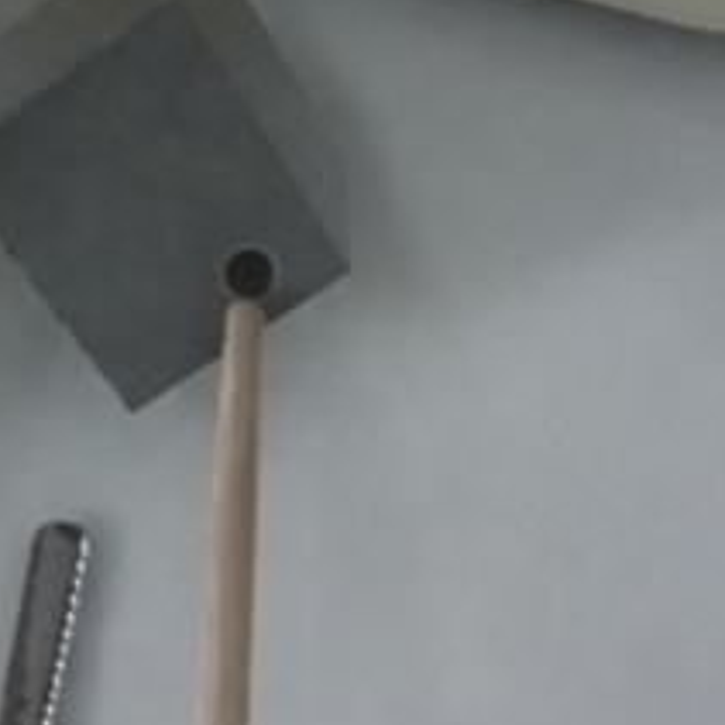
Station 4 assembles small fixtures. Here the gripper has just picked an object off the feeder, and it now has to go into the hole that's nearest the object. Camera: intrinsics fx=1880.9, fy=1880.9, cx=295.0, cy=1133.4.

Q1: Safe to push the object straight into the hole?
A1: Not yet. Swing the object's rear end 13.3° closer to the camera, pivoting on its leading end. Move the object 4.0 mm closer to the camera. Then push it straight in.
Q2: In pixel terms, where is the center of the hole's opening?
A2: (249, 274)
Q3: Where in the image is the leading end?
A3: (246, 312)
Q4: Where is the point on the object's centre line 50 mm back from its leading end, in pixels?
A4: (232, 559)
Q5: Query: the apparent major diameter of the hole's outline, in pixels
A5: 52 px
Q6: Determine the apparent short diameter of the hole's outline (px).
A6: 51 px
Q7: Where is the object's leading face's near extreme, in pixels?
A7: (246, 296)
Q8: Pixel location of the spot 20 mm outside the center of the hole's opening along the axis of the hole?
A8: (247, 338)
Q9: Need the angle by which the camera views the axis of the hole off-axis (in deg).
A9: 24.3°
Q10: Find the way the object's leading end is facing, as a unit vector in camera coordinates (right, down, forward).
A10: [0.03, -0.88, 0.47]
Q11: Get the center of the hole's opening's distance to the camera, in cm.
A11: 30.9 cm
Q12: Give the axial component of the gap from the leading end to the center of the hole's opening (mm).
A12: 3.7 mm
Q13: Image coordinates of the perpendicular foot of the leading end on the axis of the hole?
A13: (249, 285)
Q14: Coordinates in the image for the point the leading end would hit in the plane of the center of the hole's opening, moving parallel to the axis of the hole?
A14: (246, 300)
